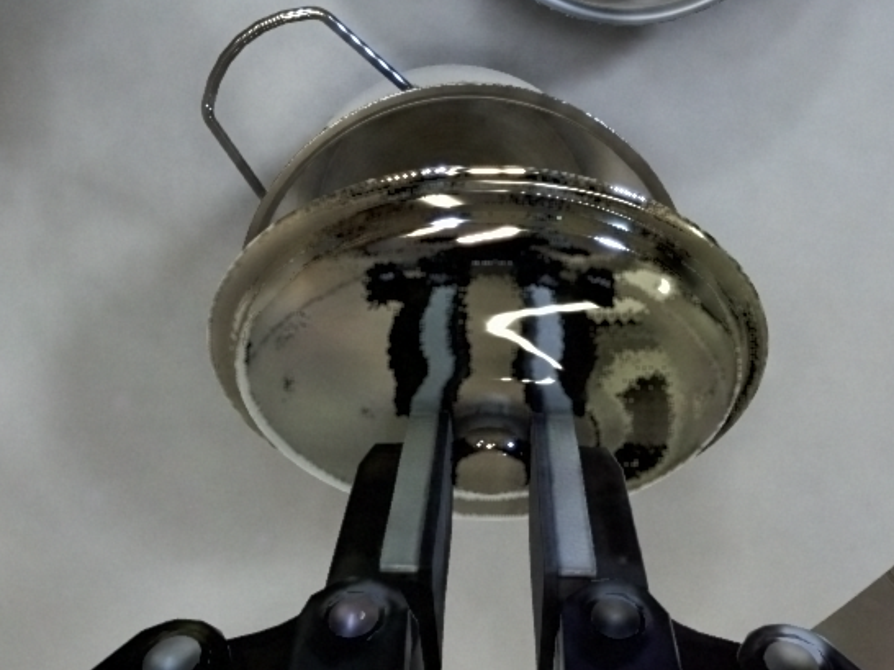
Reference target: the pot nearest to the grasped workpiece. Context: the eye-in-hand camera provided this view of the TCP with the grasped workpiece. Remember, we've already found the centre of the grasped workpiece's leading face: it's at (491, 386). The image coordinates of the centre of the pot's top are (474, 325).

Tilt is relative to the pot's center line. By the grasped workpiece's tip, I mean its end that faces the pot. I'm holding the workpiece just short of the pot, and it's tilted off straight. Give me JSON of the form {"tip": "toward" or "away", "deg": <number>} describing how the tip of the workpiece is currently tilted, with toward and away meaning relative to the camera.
{"tip": "toward", "deg": 24}
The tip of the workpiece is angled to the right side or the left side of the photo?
It is angled to the right side.
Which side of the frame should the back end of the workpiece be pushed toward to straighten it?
Right
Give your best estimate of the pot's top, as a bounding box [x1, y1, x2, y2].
[235, 81, 693, 506]
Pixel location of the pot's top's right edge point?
(695, 283)
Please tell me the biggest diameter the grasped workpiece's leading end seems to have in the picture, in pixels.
560
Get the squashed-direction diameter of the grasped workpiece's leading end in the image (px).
343
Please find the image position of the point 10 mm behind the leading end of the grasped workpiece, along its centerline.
(490, 434)
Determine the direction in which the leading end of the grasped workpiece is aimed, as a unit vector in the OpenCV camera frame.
[-0.01, -0.80, 0.60]
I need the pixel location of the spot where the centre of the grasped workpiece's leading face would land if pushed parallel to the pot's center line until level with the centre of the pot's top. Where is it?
(479, 325)
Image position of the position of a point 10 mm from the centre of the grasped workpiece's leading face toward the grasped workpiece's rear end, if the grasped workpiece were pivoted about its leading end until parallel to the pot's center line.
(496, 415)
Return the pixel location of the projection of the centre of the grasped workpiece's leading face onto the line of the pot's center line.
(485, 385)
